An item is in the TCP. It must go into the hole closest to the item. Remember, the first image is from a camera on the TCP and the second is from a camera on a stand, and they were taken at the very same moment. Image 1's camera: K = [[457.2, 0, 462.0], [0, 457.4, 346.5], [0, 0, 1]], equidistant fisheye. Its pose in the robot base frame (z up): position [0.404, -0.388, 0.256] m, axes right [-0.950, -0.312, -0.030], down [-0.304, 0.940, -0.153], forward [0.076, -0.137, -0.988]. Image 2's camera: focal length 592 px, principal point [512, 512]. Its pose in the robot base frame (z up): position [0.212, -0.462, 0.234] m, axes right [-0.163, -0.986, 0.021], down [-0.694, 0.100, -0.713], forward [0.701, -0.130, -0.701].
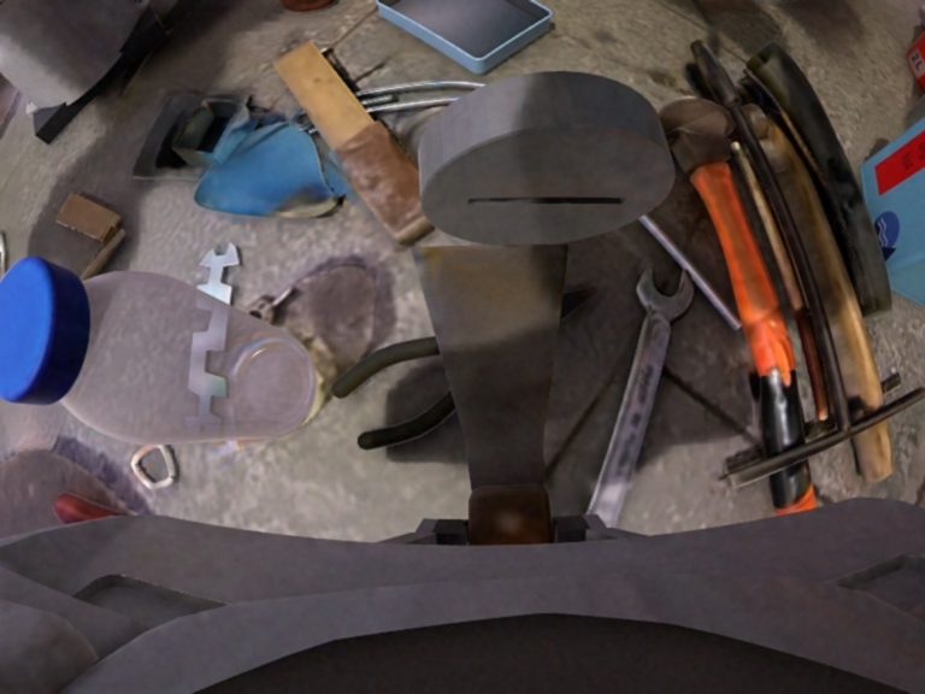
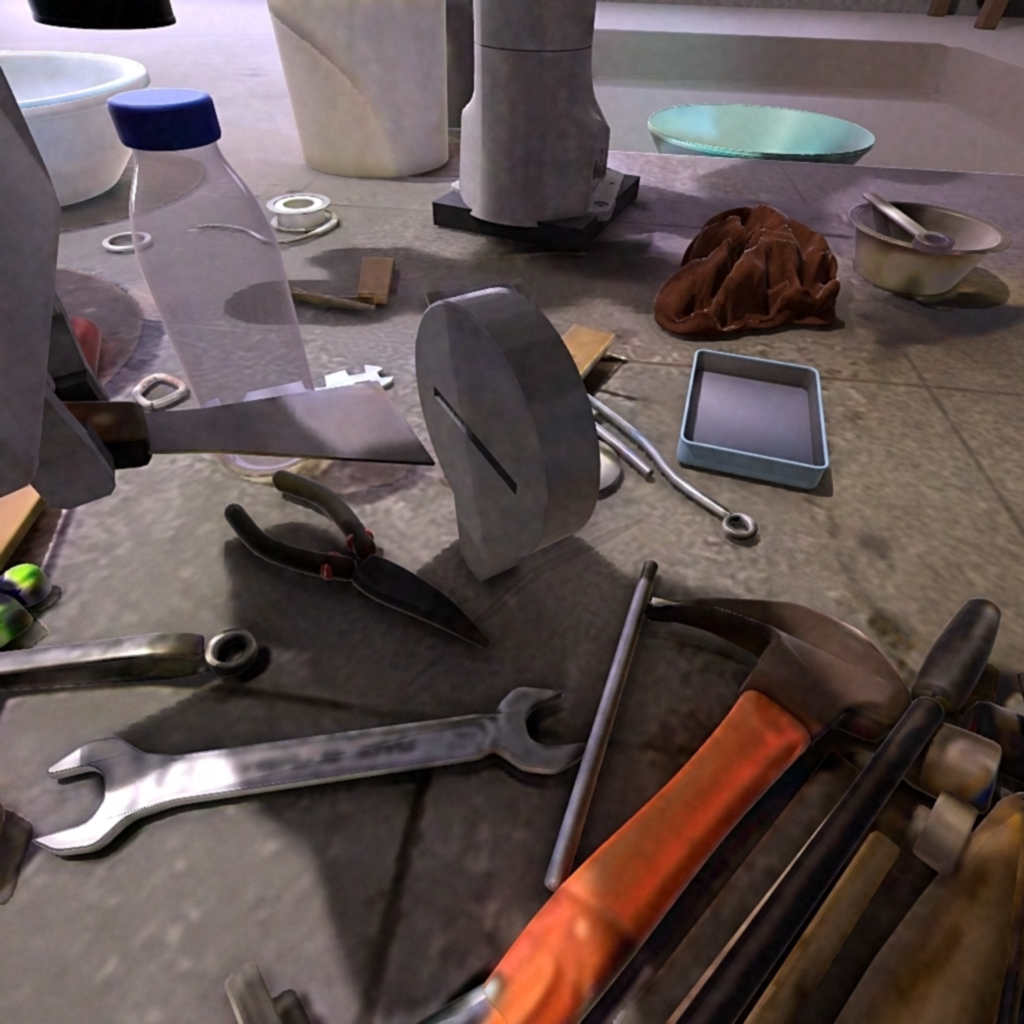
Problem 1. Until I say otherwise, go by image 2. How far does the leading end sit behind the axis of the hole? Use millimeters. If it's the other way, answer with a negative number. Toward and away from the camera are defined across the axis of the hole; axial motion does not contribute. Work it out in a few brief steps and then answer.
Image 2: leading end at [404, 420], hole at [472, 436]
Image 1: leading end at [490, 245], hole at [550, 200]
Let g be the gap along the axis, d the offset away from image 2's camera, and s the offset downward in image 2
s ≈ -15.1 mm
In image 2 it looks 24.1 mm out along the axis: 0.93 g + 0.38 d + 0.01 s = 24.1
In image 1 it looks -25.8 mm across the axis (right is positive): -0.9 d + 0.44 s = -25.8
Solving: g = 17.4 mm, d = 21.3 mm
Answer: 21.3
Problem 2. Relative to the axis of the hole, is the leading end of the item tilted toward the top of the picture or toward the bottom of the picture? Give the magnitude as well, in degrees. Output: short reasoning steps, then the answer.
Leading end at [404, 420]
50 mm back along its center line: [280, 426]
If it were straight, that would be at [285, 458]
The difference has a component of 31.3 px toward the top of the picture
At about 2.72 px/mm, that's 31.3 / 2.72 = 11.5 mm
Its rear end leans asin(11.5 / 50) = 13° that way, so its leading end points toward the bottom of the picture
Answer: Down, 13°
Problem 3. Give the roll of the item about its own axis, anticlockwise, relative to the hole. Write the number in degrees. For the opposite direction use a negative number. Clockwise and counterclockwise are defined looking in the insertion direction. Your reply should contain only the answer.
3
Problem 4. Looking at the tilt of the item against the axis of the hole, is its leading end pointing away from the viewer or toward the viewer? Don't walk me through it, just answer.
Away
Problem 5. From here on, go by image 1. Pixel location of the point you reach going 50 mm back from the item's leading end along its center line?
[500, 362]
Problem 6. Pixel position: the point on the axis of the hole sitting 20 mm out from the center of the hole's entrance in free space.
[557, 245]
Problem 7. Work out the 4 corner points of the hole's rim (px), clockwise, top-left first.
[468, 198], [627, 198], [622, 204], [467, 205]
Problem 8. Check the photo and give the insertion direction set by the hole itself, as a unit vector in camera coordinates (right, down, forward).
[-0.08, -0.98, 0.16]
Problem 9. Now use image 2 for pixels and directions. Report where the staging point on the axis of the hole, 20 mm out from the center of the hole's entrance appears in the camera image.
[427, 452]
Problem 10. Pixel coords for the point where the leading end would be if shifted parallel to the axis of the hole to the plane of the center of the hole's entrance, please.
[442, 407]
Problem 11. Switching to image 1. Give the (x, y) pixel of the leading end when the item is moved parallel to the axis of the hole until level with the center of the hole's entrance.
[486, 205]
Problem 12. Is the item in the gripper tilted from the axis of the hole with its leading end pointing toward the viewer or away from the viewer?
Away
